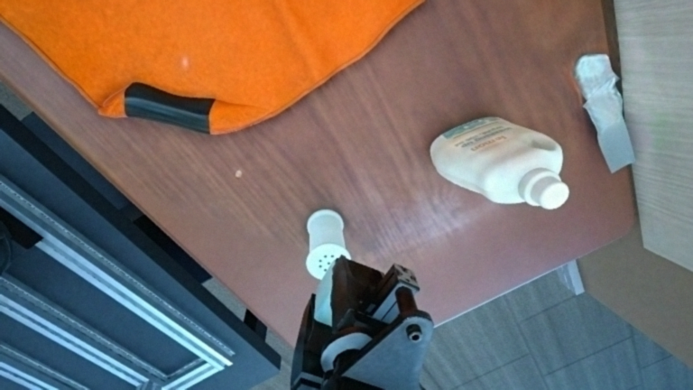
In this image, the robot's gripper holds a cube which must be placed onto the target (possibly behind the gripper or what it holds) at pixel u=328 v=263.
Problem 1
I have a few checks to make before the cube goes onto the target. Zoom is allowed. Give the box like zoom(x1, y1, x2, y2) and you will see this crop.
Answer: zoom(260, 200, 400, 340)
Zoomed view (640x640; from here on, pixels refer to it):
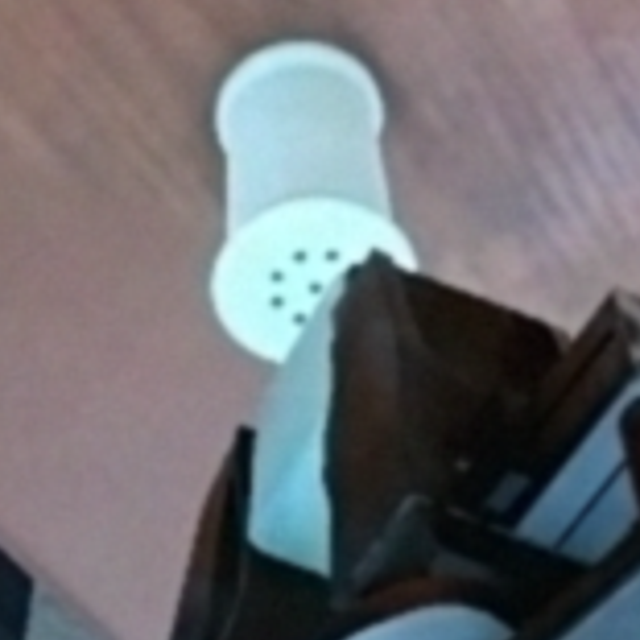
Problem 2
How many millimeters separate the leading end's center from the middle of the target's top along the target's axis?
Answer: 24.9 mm
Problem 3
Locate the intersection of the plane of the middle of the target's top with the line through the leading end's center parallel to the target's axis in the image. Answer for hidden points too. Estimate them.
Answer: (366, 248)
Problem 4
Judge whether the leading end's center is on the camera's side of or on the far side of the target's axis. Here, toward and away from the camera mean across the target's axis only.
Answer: Camera's side
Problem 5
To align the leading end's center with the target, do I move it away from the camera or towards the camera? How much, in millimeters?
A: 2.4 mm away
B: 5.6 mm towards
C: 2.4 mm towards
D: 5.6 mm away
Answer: D
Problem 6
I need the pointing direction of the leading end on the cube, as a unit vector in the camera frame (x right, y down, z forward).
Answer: [-0.03, -0.43, 0.90]
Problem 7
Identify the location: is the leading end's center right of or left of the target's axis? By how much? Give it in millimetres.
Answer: 7.8 mm right
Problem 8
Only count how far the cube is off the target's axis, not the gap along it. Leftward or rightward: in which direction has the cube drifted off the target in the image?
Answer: Rightward
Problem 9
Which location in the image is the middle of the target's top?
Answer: (315, 287)
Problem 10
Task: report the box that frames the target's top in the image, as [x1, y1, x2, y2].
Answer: [212, 202, 418, 368]
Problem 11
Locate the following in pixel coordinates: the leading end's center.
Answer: (384, 367)
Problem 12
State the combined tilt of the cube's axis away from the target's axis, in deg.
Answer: 5
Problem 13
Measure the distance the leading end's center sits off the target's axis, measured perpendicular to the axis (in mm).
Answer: 9.6
